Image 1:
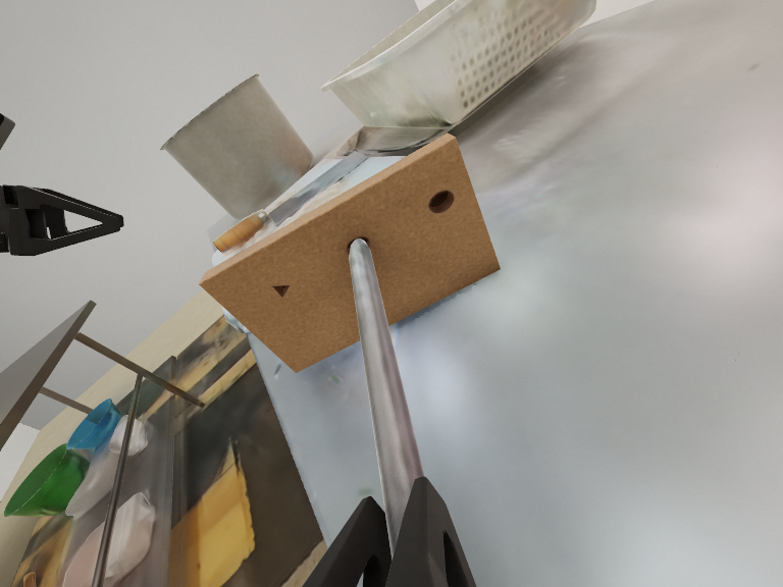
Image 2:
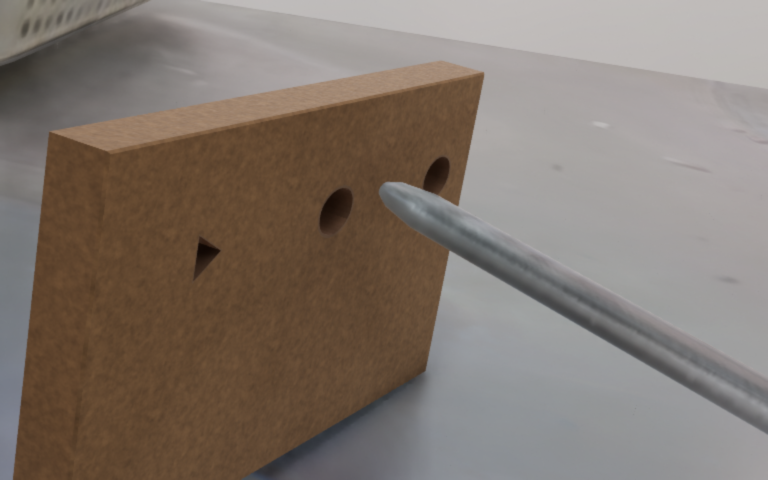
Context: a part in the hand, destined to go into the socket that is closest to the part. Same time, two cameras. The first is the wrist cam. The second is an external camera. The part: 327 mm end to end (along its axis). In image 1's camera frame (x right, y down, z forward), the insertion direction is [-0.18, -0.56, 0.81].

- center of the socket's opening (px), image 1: (358, 247)
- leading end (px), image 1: (357, 241)
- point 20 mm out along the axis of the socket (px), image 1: (361, 261)
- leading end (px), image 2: (384, 188)
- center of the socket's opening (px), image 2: (336, 211)
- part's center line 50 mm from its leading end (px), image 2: (532, 271)
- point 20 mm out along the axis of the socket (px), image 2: (397, 232)
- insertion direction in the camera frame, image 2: [-0.86, -0.29, 0.42]
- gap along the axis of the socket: 12.1 mm
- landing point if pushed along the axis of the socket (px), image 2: (347, 176)
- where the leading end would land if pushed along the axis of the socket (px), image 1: (355, 233)
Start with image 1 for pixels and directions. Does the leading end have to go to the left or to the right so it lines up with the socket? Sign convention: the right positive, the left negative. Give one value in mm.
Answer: +0.1
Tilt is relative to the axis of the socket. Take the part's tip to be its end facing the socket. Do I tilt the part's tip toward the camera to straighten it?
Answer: No.
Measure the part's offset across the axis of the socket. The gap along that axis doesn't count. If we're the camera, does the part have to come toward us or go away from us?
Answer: away from us
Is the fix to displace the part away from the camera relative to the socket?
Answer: Yes
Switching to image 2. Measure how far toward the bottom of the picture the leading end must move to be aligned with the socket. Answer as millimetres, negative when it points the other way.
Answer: +10.4
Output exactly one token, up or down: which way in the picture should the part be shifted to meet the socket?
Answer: down
